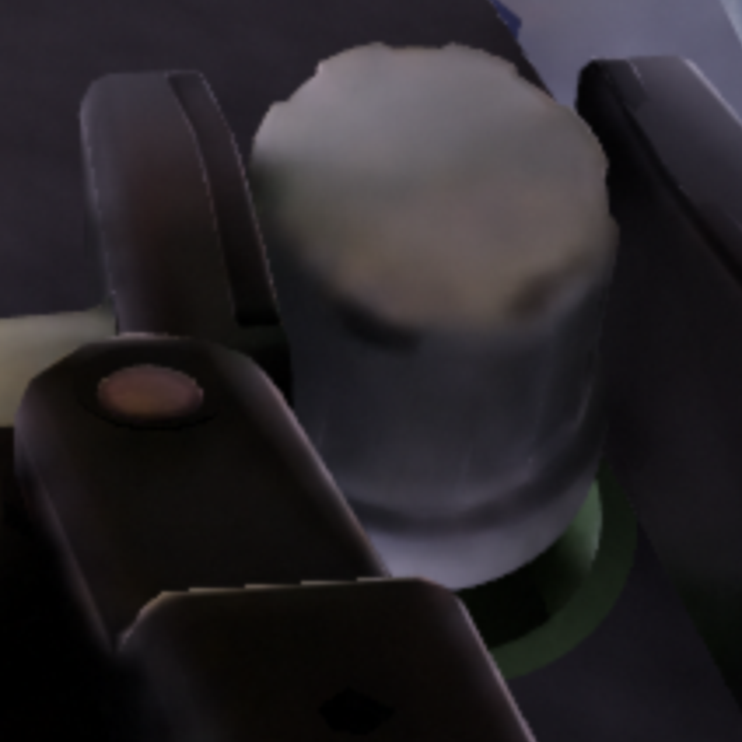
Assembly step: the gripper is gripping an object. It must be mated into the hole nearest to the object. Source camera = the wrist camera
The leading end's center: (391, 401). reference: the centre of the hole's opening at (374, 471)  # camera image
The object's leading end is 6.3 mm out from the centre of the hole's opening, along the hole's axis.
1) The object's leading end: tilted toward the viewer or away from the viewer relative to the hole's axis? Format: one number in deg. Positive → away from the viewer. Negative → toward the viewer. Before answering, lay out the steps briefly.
If it were straight, the object would be seen about 44° from end-on
It's seen about 29° from end-on
Its rear end leans 44 - 29 = 15° toward the viewer, so its leading end points away from the viewer
Answer: +15
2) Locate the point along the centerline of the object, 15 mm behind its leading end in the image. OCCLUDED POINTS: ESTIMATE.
(417, 275)
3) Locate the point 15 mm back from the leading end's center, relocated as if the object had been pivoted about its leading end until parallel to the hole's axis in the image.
(430, 221)
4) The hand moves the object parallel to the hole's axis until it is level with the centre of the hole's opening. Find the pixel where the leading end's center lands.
(376, 471)
